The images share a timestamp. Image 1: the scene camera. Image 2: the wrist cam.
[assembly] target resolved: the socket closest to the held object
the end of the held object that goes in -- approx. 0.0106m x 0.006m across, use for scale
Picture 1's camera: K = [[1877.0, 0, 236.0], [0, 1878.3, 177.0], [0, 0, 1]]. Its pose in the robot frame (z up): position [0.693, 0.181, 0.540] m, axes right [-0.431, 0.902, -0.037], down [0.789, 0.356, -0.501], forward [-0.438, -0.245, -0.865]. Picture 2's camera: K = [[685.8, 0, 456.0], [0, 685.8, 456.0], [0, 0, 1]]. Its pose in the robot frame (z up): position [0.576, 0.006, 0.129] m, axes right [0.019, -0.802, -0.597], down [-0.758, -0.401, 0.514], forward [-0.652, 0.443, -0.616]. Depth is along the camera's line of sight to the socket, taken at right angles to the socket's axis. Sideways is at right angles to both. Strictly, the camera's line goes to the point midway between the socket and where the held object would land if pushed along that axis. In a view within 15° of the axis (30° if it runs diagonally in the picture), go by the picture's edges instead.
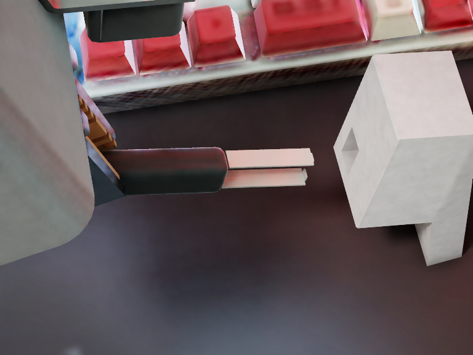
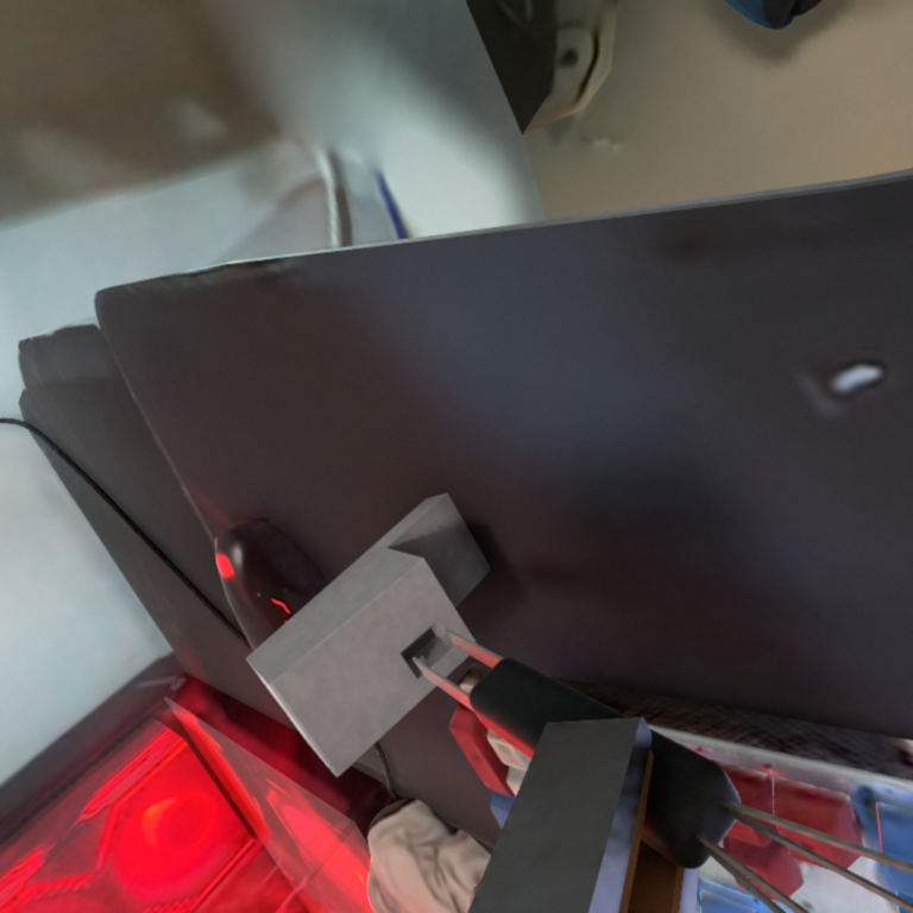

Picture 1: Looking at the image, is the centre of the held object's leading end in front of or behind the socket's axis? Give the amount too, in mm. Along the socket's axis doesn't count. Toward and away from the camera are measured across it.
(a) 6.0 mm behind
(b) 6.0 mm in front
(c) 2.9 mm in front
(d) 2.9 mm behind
b
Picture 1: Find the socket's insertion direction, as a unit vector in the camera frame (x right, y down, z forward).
[0.96, -0.07, 0.28]
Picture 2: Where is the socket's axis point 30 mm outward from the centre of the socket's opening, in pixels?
[489, 680]
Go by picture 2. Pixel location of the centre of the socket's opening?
[428, 649]
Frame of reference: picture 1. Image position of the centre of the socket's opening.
[350, 151]
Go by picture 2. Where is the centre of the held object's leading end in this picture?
[434, 651]
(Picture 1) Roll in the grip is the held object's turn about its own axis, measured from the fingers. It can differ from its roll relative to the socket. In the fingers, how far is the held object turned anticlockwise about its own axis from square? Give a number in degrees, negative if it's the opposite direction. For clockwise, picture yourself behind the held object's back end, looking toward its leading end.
+3
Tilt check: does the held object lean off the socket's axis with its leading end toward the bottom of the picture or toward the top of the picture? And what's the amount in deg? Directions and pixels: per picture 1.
2° down
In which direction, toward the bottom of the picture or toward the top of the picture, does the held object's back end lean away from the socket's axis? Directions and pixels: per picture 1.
Up
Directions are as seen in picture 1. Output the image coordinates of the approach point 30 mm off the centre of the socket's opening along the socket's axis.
[255, 157]
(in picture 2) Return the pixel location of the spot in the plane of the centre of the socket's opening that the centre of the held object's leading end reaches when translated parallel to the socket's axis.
[406, 637]
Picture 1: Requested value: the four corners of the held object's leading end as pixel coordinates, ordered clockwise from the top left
[311, 148], [315, 164], [306, 185], [302, 169]
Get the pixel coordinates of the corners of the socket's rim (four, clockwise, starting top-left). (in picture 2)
[399, 653], [439, 619], [455, 644], [417, 679]
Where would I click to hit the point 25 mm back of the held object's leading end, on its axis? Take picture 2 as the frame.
[489, 685]
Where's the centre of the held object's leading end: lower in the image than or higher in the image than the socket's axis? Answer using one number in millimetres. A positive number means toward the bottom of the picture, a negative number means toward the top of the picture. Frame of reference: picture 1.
+3.9
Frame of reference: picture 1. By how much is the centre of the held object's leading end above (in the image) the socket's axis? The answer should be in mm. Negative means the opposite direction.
-3.9
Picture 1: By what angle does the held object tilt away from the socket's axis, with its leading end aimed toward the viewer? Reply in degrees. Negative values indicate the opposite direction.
-1
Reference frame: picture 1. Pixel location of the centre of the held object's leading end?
[308, 166]
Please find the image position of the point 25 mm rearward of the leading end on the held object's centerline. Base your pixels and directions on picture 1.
[228, 169]
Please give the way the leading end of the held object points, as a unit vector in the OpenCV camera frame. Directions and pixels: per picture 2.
[-0.47, -0.02, 0.88]
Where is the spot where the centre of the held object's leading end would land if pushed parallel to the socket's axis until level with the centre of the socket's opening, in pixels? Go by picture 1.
[357, 163]
